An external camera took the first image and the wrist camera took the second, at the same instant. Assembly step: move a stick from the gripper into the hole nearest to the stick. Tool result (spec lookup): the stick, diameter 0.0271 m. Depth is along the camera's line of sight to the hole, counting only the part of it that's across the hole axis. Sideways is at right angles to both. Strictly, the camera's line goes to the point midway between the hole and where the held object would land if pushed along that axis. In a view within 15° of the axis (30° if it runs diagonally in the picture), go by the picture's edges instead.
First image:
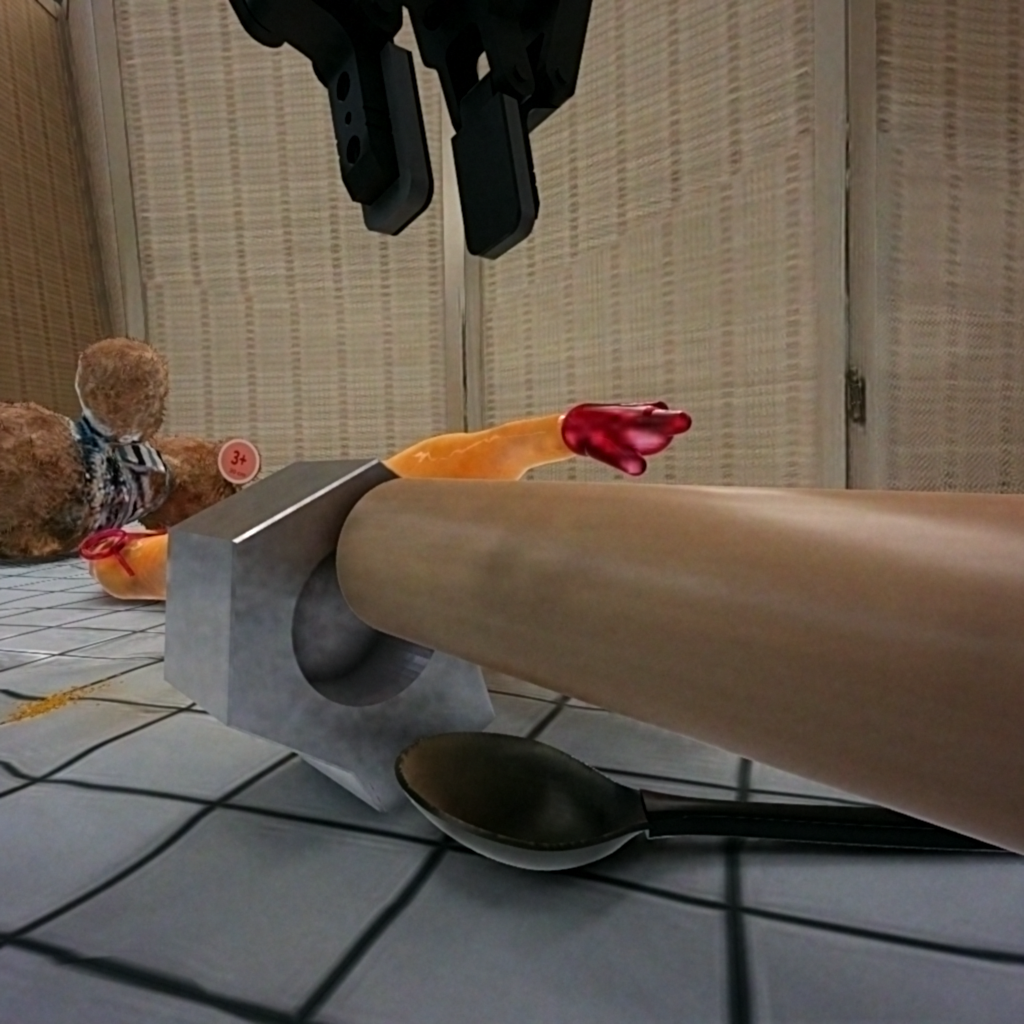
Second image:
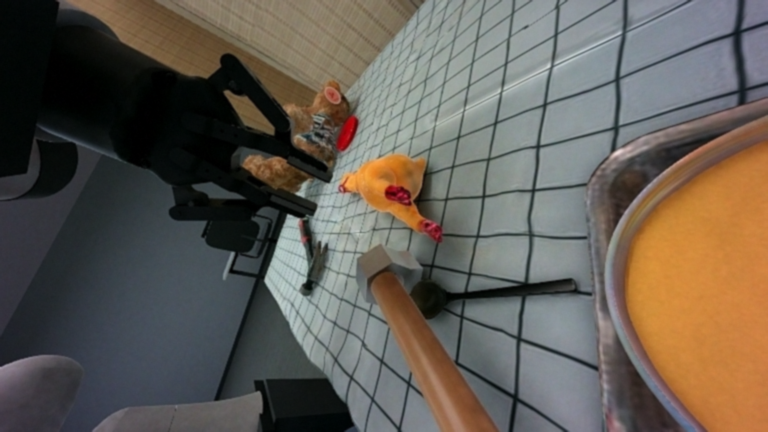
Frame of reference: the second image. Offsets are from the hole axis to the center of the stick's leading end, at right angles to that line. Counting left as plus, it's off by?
3.6 mm
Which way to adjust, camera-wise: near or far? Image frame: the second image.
Far.
